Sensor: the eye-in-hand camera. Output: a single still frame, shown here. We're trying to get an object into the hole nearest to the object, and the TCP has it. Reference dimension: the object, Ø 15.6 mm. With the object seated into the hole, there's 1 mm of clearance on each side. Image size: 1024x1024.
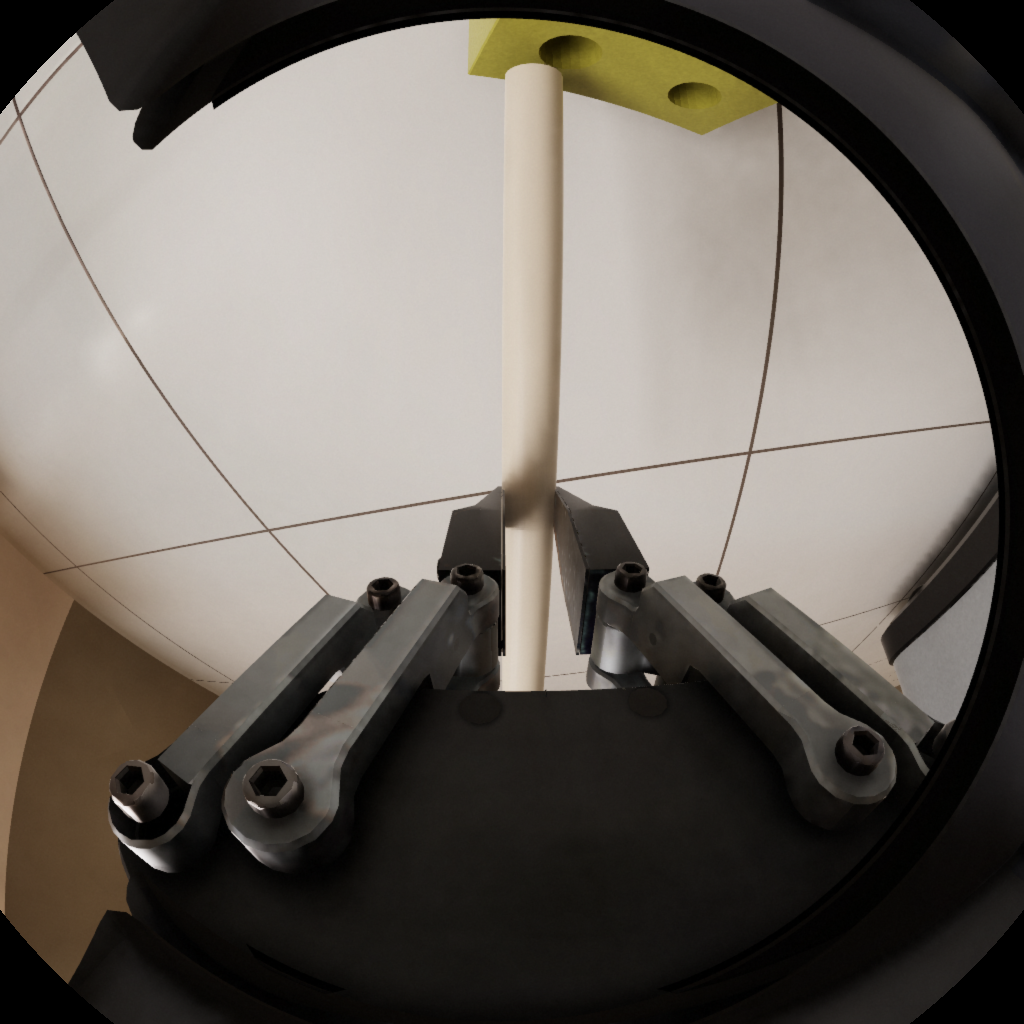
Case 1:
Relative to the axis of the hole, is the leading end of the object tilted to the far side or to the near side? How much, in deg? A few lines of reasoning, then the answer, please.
Leading end at (533,77)
50 mm back along its center line: (533,231)
If it were straight, that would be at (538,228)
The difference has a component of 3.6 px to the far side
At about 1.07 px/mm, that's 3.6 / 1.07 = 3.4 mm
Its rear end leans asin(3.4 / 50) = 4° that way, so its leading end points to the near side
Answer: 4 degrees to the near side

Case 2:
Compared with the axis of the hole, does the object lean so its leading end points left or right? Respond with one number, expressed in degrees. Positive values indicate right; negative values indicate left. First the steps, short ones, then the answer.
Leading end at (533,77)
50 mm back along its center line: (533,231)
If it were straight, that would be at (538,228)
The difference has a component of 5.6 px left
At about 3.89 px/mm, that's 5.6 / 3.89 = 1.4 mm
Its rear end leans asin(1.4 / 50) = 2° that way, so its leading end points right
Answer: 2

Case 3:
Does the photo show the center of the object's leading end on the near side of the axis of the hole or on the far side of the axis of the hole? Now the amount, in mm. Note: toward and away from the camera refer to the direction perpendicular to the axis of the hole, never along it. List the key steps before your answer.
Leading end at (533,77), hole at (570,52)
Gap along the axis ≈ 8.6 mm
Pushed straight in, it lands at (532,56)
Its miss has a component of 2.6 px to the far side
Scale that way ≈ 1.91 px/mm
Offset = 2.6 / 1.91 = 1.4 mm
Answer: 1.4 mm to the far side

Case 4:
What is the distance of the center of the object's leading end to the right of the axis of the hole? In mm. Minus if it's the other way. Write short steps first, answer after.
Leading end at (533,77), hole at (570,52)
Gap along the axis ≈ 8.6 mm
Pushed straight in, it lands at (532,56)
Its miss has a component of 37.9 px left
Scale that way ≈ 3.61 px/mm
Offset = 37.9 / 3.61 = 10.5 mm
Answer: -10.5

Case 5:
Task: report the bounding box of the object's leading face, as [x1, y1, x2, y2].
[505, 63, 562, 89]

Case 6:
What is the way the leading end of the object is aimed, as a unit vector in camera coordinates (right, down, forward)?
[0.01, -0.92, -0.40]

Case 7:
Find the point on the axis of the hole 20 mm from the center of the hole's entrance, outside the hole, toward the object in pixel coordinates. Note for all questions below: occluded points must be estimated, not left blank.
(574,104)

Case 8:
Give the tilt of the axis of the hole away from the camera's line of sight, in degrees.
51

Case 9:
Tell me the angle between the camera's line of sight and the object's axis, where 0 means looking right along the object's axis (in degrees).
58
